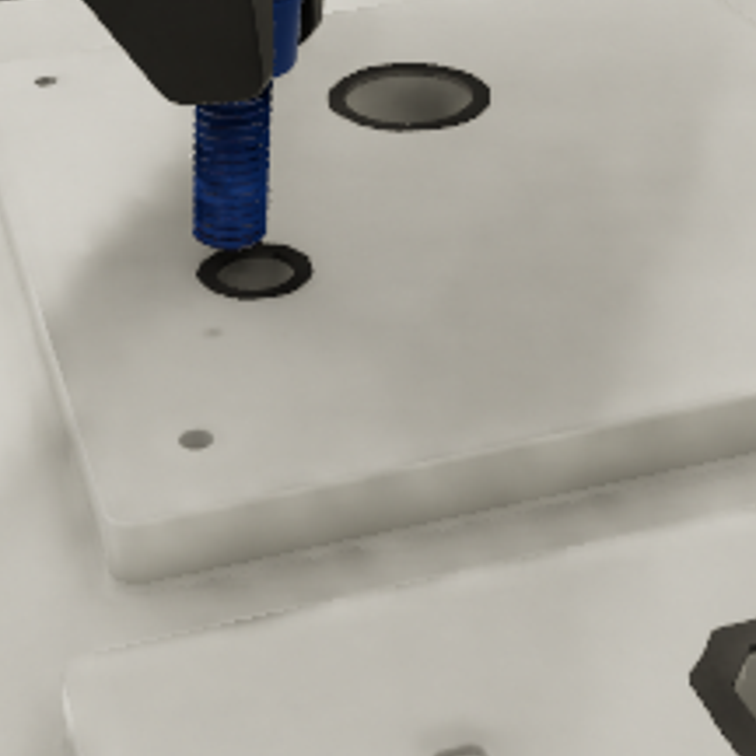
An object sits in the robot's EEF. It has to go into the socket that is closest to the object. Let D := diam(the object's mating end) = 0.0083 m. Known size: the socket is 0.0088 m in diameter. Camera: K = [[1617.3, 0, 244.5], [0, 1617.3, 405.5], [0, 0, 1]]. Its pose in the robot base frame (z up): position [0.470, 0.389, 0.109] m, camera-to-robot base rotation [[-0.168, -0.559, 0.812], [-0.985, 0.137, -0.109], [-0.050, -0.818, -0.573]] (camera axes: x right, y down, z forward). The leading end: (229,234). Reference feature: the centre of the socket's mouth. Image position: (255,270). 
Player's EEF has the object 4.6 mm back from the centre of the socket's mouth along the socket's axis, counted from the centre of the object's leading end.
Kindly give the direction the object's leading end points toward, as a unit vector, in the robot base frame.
[0.00, 0.09, -1.00]

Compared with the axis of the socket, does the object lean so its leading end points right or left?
Left

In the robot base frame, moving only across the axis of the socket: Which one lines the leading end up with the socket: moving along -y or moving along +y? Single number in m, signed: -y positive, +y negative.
0.003

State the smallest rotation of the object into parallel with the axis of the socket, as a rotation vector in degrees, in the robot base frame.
[-5, 0, 0]

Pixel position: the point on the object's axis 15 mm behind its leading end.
(234,109)

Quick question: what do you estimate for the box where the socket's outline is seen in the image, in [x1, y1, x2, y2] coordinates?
[216, 250, 294, 290]

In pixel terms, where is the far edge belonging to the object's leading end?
(229,217)

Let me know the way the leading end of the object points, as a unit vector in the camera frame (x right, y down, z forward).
[-0.04, 0.83, 0.56]

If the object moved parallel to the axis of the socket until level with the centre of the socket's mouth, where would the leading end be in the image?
(232,270)

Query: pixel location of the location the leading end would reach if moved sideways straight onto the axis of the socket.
(253,234)
